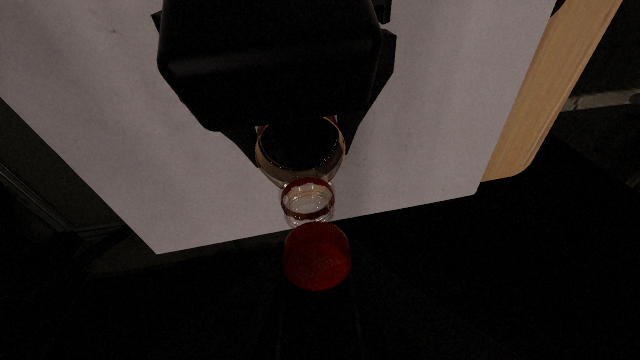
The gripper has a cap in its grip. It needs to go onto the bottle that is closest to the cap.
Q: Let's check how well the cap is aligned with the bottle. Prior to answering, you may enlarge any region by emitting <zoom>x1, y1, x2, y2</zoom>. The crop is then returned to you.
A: <zoom>240, 180, 360, 300</zoom>
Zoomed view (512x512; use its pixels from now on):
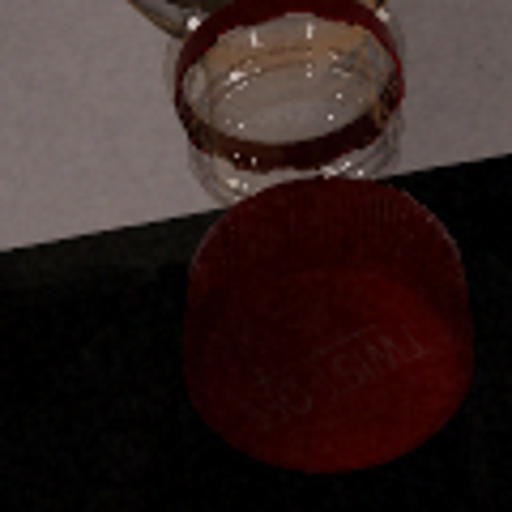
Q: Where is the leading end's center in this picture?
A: [326, 288]
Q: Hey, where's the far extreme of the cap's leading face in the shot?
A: [338, 392]
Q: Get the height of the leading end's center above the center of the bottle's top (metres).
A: 0.0194 m
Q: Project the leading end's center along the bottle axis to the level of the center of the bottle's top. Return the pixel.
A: [305, 153]
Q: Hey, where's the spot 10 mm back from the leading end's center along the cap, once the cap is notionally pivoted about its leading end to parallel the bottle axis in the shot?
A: [339, 372]
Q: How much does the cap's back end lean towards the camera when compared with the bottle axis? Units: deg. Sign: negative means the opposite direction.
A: 17
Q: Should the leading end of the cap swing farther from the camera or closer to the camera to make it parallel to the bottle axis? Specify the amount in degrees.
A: closer, 17°
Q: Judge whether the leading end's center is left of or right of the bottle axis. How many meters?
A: right, 0.0008 m
